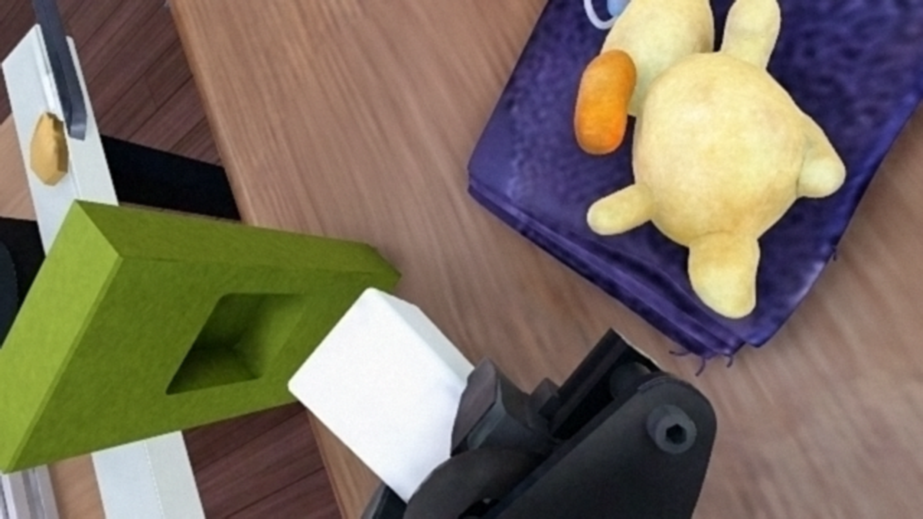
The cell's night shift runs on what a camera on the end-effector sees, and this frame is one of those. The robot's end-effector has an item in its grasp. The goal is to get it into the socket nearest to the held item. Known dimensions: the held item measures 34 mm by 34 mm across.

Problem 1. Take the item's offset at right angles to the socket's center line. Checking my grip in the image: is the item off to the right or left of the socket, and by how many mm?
Right, 22.3 mm
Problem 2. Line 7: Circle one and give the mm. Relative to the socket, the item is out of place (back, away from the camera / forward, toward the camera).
Forward, toward the camera, 1.8 mm
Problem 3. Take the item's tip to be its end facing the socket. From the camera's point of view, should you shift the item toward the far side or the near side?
The far side
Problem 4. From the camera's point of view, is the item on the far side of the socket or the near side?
The near side
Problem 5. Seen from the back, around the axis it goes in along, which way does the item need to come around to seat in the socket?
Counterclockwise
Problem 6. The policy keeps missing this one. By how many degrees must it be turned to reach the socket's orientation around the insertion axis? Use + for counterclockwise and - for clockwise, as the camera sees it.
13°
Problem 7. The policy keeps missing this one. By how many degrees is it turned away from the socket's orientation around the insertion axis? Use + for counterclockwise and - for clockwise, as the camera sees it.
-13°
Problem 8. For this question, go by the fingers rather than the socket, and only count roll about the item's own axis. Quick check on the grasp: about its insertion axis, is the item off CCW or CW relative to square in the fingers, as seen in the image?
CW
